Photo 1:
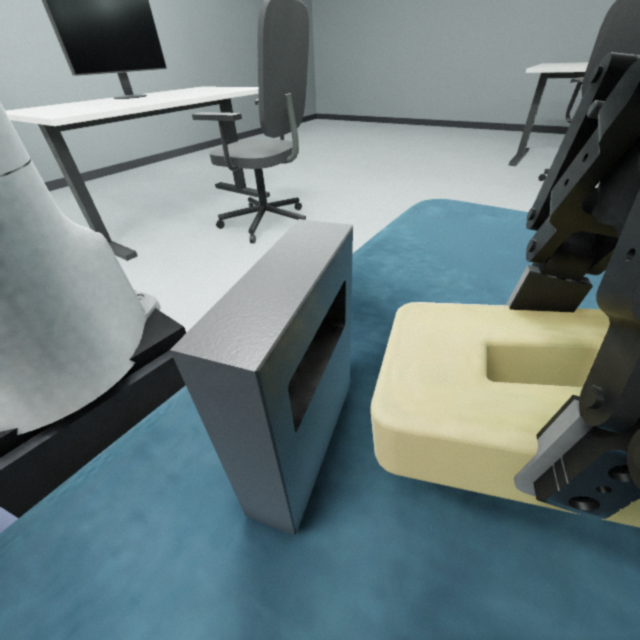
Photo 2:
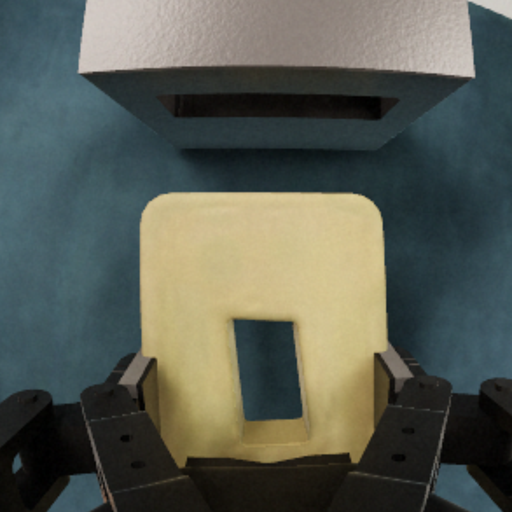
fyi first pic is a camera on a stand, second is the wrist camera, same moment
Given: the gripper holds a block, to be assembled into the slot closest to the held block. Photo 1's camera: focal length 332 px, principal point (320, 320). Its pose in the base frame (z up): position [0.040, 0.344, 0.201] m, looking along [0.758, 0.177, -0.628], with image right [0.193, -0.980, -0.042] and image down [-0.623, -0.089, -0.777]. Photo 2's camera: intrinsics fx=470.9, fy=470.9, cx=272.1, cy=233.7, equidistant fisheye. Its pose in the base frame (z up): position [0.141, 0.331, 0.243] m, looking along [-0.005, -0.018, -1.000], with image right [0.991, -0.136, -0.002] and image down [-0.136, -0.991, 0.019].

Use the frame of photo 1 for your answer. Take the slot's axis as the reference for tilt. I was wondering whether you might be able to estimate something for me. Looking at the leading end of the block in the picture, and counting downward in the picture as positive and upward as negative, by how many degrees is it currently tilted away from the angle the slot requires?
+5°
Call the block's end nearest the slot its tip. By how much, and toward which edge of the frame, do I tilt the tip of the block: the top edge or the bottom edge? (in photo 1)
5° toward the top edge
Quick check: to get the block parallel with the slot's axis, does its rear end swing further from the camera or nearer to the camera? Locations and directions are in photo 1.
further
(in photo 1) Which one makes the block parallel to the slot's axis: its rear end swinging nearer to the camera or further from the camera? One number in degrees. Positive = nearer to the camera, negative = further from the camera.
-5
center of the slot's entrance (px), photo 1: (323, 348)
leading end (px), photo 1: (386, 374)
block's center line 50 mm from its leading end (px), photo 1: (521, 392)
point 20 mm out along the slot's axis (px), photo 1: (366, 357)
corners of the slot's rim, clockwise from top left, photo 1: (345, 278), (345, 324), (295, 435), (287, 385)
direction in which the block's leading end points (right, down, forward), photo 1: [-0.93, -0.08, 0.35]
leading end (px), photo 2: (261, 200)
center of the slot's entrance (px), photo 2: (277, 106)
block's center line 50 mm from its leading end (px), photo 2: (261, 358)
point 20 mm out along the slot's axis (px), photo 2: (277, 168)
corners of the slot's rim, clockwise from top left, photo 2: (154, 95), (402, 98), (379, 120), (175, 118)
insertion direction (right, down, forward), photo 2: [0.01, -1.00, -0.02]
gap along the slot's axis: 30.0 mm
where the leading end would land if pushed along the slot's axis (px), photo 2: (262, 108)
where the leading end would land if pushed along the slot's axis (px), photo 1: (320, 359)
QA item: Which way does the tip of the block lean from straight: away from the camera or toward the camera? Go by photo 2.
The tip leans 7° away from the camera.
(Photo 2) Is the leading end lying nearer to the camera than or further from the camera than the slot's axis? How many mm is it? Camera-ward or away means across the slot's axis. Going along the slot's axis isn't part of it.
further, 2.6 mm
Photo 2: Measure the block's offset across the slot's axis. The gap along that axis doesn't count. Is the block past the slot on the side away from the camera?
Yes
